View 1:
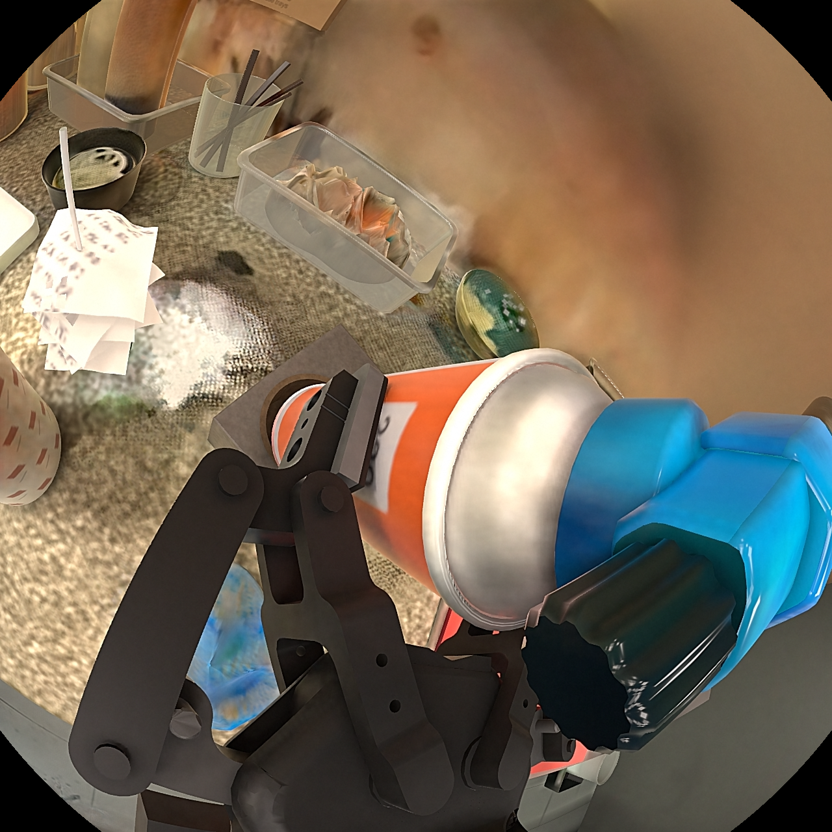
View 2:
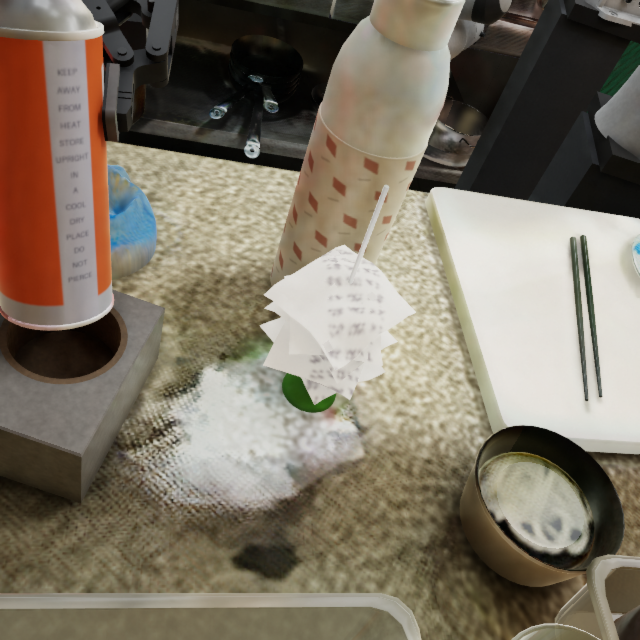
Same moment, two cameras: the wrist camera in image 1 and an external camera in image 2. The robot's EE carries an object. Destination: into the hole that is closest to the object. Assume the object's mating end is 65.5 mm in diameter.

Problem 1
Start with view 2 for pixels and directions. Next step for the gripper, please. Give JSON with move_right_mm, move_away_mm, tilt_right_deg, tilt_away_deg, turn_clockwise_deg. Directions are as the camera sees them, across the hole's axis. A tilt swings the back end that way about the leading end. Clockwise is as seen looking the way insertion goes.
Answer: {"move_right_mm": 3.7, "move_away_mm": -11.7, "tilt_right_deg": 3, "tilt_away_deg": -19, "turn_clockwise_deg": 0}
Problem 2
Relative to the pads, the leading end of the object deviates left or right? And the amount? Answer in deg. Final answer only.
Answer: 0 degrees
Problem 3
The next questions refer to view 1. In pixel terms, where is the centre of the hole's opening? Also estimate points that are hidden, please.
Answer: (315, 426)
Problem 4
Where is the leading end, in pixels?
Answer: (324, 438)
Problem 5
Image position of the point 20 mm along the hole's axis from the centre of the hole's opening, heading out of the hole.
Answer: (326, 417)
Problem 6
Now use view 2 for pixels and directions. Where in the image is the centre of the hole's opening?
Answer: (65, 334)
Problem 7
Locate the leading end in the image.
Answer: (57, 303)
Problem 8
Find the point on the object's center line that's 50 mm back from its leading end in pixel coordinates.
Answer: (51, 227)
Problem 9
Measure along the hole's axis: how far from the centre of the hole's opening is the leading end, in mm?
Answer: 16.2 mm
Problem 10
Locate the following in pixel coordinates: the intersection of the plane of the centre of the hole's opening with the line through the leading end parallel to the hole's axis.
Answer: (58, 320)
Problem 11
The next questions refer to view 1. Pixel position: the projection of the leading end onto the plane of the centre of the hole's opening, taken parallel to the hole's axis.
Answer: (315, 444)
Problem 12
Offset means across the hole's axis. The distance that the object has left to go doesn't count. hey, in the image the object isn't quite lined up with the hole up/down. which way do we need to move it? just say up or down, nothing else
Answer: up
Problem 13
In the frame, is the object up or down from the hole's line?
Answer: It's down from the line in the frame.
